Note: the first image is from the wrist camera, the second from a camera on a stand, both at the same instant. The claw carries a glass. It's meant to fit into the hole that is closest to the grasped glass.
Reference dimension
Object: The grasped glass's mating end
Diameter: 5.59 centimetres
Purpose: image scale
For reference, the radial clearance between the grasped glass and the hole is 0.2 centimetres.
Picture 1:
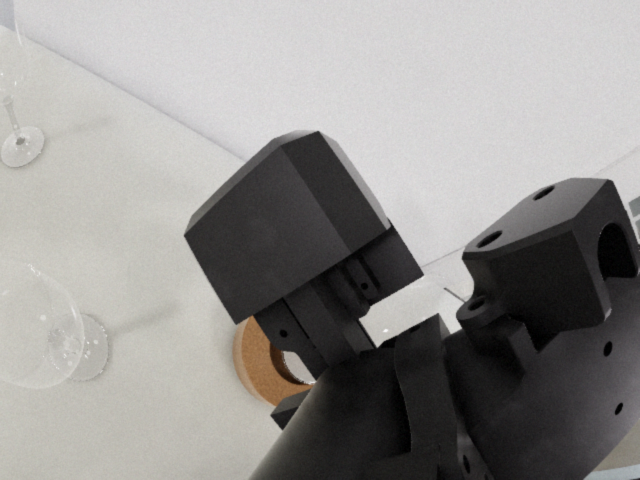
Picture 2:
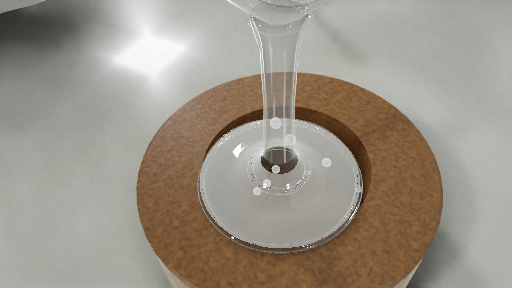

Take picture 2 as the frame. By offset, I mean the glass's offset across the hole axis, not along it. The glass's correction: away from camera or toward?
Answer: Away from the camera.

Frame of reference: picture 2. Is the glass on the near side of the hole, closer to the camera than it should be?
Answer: Yes

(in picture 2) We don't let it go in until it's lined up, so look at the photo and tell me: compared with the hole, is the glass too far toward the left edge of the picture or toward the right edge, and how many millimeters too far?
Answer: Toward the left edge, 2 mm

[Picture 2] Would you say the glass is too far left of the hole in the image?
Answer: Yes

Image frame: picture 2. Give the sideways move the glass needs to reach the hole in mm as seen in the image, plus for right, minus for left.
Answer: +2 mm
